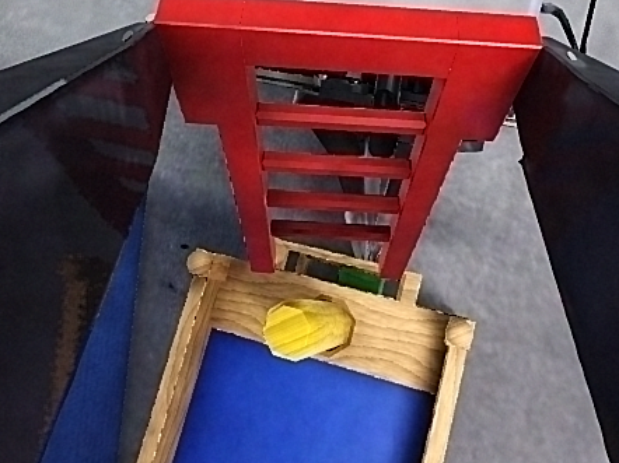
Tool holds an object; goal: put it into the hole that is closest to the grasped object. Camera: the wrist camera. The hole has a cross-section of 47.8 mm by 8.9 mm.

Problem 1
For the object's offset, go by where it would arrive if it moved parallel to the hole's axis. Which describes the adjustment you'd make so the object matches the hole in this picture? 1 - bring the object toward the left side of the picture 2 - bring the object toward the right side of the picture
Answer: 1

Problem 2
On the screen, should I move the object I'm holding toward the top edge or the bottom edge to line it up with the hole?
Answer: top

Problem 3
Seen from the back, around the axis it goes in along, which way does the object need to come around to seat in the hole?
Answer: Clockwise

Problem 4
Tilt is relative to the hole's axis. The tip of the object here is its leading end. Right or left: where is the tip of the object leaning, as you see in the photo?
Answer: left

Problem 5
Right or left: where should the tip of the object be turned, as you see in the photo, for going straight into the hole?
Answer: right

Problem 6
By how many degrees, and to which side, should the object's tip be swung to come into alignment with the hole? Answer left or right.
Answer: 13 degrees, right

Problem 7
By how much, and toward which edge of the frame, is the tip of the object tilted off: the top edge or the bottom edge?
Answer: 18° toward the bottom edge
